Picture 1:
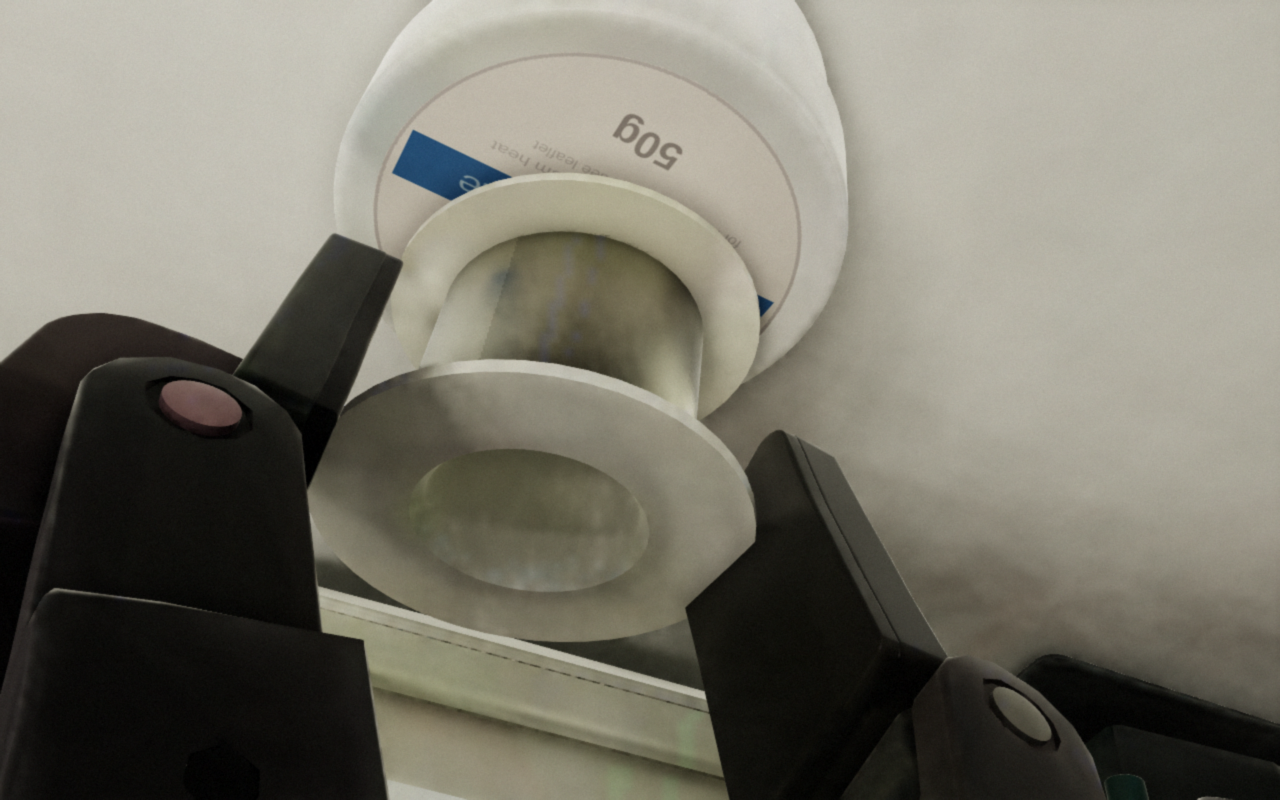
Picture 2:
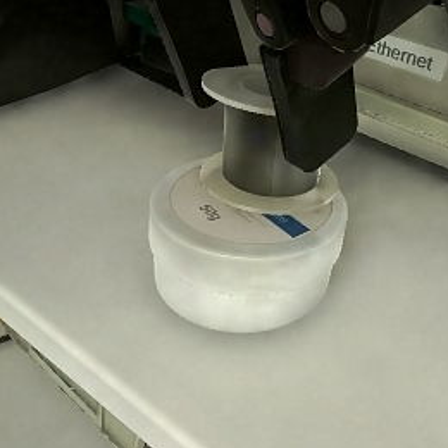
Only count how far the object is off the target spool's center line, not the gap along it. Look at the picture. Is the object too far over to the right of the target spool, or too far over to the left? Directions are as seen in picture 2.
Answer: right

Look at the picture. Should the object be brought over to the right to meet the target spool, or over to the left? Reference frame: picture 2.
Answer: left

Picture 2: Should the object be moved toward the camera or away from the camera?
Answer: toward the camera
